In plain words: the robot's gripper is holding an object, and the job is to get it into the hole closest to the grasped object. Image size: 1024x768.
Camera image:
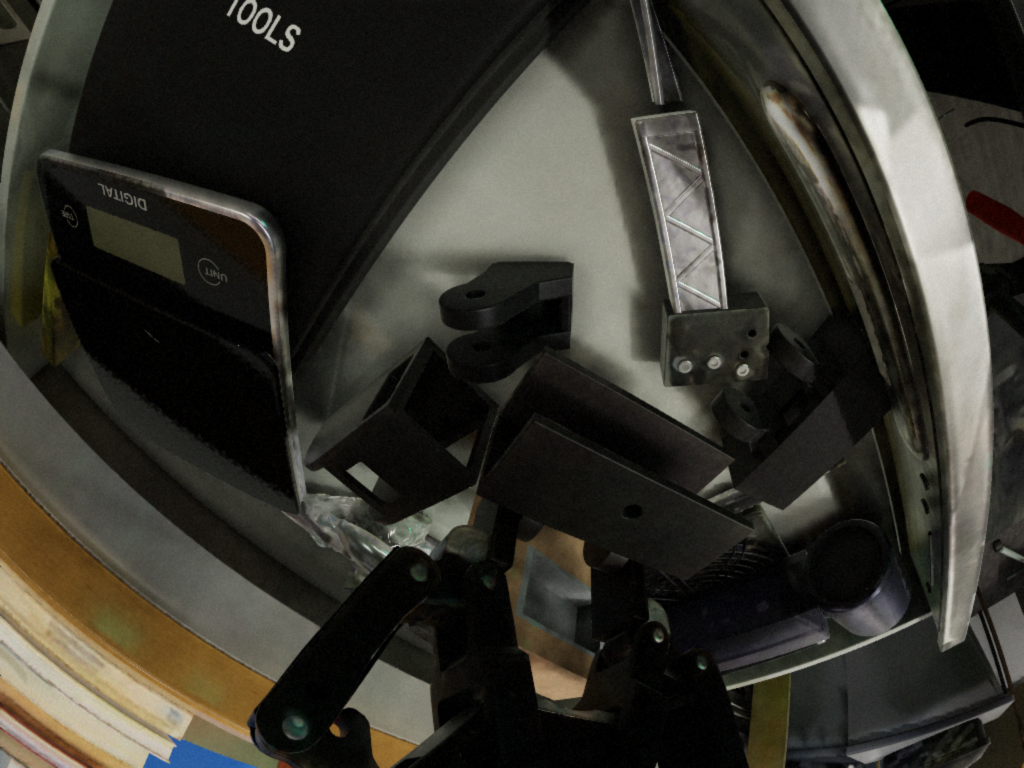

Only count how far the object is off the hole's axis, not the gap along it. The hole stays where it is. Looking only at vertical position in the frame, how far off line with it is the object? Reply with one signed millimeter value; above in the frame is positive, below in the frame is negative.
+25 mm

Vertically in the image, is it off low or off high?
High

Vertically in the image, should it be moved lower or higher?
Lower

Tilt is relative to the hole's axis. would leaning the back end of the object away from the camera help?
yes

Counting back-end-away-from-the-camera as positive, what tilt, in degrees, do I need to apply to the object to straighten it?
14 degrees

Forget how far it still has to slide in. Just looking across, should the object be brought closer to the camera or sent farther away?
farther away

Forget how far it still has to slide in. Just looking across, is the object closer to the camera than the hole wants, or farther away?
closer

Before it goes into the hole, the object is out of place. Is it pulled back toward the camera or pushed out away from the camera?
Pulled back

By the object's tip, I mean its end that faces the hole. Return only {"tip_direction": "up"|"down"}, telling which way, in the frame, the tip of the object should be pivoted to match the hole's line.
{"tip_direction": "up"}

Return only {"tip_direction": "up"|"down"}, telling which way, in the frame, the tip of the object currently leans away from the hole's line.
{"tip_direction": "down"}
